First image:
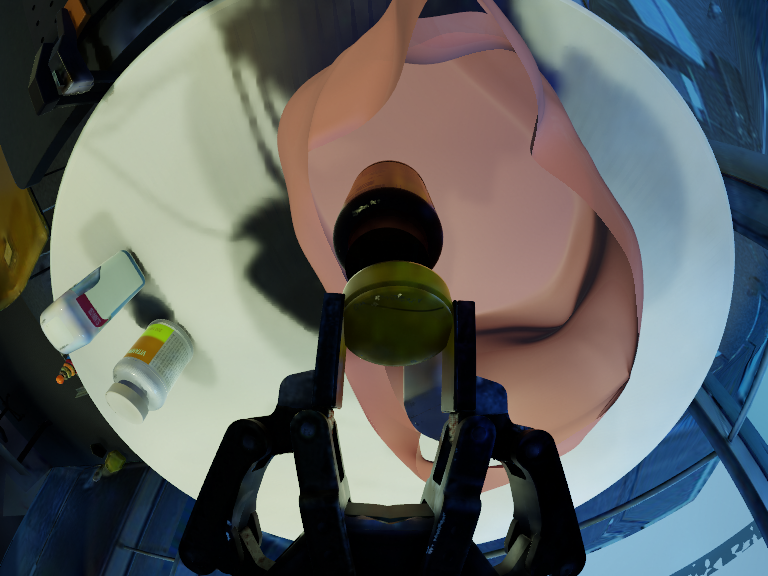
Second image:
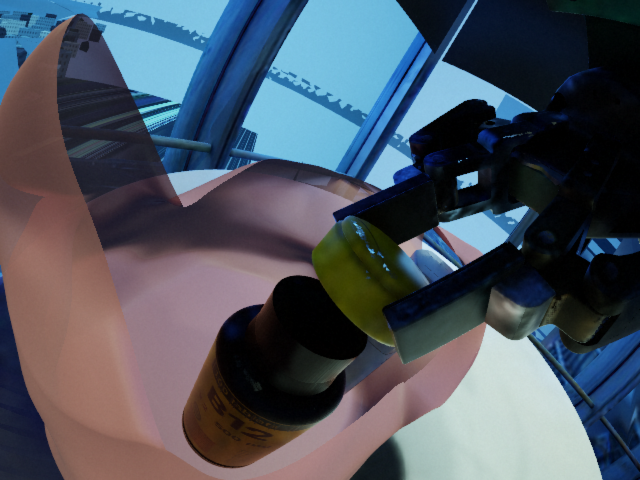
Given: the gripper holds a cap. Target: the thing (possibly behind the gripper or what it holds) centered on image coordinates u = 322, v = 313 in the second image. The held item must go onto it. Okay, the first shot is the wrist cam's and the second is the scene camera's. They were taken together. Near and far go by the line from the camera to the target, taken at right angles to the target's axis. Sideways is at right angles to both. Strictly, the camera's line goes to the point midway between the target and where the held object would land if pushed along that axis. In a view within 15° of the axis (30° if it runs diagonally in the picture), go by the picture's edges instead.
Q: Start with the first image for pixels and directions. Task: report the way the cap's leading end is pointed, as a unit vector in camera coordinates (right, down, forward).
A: [0.01, -0.66, 0.75]
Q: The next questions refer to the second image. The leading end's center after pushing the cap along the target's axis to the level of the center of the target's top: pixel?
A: (348, 309)
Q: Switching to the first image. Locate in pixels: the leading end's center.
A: (396, 304)
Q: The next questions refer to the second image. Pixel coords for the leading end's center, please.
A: (362, 293)
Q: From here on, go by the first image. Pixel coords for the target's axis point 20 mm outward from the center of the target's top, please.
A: (386, 295)
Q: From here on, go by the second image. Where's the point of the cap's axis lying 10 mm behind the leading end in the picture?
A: (385, 271)
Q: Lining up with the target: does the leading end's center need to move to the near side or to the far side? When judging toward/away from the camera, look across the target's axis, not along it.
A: near side
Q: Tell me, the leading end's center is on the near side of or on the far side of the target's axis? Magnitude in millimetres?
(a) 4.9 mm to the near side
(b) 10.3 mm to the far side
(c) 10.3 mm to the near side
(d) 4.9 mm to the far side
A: b
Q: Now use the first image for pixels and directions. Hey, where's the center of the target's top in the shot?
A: (387, 267)
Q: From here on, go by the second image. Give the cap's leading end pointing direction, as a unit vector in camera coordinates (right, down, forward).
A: [-0.65, 0.70, 0.30]
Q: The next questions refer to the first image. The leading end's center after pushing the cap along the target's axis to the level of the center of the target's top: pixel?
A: (396, 293)
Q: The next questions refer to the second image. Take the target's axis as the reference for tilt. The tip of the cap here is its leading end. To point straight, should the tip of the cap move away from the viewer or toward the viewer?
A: away
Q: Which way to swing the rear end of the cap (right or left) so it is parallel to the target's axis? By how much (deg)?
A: 8° left
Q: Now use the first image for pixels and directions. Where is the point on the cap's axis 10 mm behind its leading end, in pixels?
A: (396, 324)
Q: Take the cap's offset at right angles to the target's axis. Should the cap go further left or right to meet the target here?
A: left
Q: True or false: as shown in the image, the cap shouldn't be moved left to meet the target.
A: False
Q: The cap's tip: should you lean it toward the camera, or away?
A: away
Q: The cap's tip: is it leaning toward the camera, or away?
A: toward
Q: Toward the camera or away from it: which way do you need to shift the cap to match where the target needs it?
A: Toward
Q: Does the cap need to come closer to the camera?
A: Yes.
